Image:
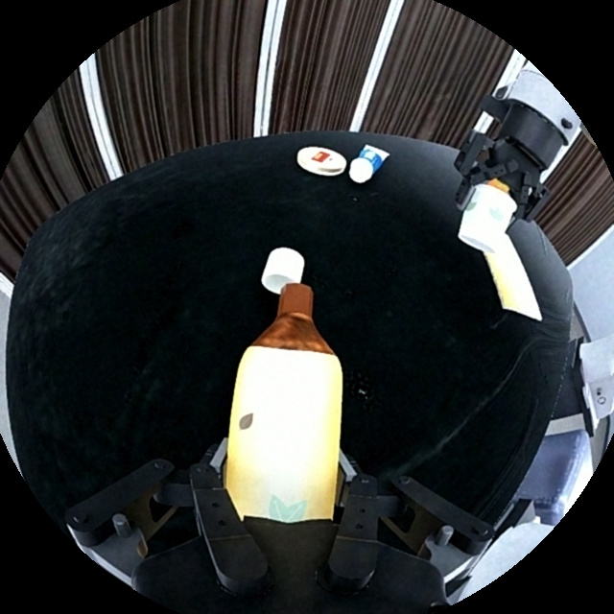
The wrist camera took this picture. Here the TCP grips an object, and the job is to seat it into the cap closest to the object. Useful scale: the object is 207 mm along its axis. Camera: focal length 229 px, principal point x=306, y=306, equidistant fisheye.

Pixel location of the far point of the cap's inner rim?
x=278, y=292
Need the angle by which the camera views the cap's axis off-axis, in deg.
57
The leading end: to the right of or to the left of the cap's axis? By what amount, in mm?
13.5 mm right
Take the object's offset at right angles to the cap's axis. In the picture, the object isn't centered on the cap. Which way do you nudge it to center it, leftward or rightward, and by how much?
Leftward, 13.5 mm
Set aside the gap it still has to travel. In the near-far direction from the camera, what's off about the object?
It's too near the camera.
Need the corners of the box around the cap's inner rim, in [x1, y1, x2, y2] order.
[264, 274, 295, 293]
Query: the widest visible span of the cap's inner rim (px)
32
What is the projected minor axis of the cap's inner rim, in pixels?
17
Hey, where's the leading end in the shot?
x=297, y=291
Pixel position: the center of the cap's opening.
x=280, y=284
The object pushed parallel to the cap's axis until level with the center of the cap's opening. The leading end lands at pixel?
x=298, y=283
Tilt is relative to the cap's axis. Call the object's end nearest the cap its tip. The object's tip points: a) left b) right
a
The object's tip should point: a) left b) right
b
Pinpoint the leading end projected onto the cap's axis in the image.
x=277, y=291
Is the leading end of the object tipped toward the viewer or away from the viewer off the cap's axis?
Toward
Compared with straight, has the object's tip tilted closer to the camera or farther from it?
Closer to the camera.
